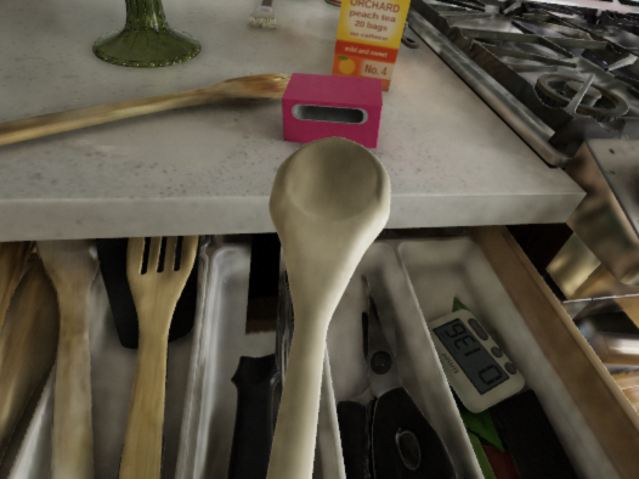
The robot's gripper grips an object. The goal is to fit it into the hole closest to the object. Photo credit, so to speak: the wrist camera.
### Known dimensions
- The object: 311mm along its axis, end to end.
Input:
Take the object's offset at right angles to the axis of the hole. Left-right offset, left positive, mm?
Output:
-8.1 mm
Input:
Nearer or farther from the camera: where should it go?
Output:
farther
